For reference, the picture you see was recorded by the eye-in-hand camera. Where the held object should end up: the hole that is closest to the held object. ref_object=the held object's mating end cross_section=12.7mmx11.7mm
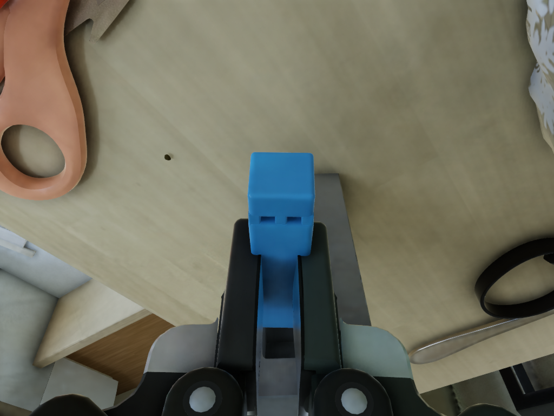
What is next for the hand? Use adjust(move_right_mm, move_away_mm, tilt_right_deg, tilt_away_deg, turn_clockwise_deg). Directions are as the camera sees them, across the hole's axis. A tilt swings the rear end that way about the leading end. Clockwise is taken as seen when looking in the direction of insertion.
adjust(2.7, -0.1, -1, 10, -3)
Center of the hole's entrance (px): (289, 333)
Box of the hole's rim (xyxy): [262, 311, 318, 358]
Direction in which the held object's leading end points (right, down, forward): [0.00, 0.60, 0.80]
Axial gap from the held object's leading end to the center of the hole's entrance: 13 mm
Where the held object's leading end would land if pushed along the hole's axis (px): (280, 333)
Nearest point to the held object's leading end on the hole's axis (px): (289, 311)
